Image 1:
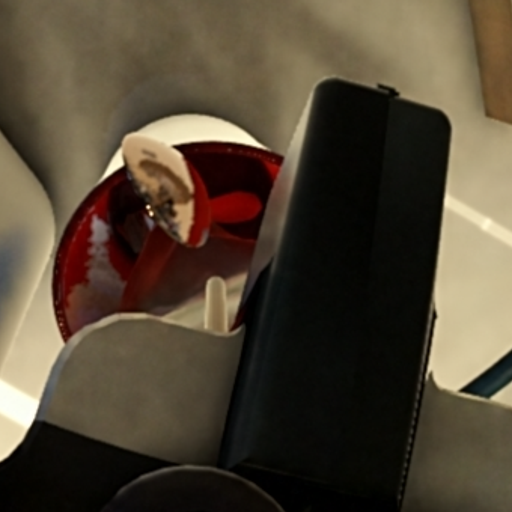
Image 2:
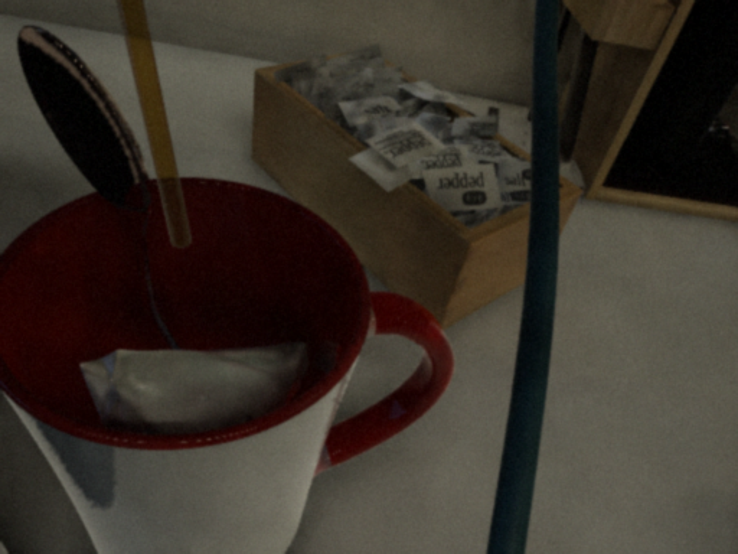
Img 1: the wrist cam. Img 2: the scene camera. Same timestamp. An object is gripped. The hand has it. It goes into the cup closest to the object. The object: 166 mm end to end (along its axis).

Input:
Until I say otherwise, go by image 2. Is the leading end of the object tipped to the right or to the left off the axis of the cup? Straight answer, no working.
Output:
right

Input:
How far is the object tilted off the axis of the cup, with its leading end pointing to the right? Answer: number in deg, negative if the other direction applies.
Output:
6.6

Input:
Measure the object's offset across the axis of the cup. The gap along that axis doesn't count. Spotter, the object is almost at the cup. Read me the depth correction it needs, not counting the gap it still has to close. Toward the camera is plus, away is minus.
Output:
+6.2 mm

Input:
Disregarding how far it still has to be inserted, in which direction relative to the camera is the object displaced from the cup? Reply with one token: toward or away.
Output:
away

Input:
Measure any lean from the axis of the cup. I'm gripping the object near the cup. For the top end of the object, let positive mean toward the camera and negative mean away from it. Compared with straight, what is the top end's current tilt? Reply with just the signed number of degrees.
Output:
-7.1

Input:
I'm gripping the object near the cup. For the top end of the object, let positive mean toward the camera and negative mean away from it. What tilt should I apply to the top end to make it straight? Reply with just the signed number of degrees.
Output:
7.1

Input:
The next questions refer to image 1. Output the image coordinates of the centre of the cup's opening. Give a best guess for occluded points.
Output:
(213, 296)

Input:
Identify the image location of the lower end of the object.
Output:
(216, 284)

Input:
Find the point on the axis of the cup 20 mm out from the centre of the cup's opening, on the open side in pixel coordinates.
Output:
(219, 324)

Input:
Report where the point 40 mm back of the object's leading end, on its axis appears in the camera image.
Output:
(216, 321)

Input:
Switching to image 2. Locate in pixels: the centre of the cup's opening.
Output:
(190, 281)

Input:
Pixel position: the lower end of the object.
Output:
(182, 243)

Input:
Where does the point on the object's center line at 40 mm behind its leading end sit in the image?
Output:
(146, 80)

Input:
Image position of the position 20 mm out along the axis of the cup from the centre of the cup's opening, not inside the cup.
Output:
(186, 217)

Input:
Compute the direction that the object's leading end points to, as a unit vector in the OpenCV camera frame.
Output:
[-0.02, 0.78, 0.62]

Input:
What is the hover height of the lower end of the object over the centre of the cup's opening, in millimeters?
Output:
7.0 mm

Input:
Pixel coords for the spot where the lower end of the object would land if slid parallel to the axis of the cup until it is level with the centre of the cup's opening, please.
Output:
(183, 264)

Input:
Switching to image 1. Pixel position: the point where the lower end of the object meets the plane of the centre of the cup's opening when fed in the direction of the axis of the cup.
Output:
(213, 275)
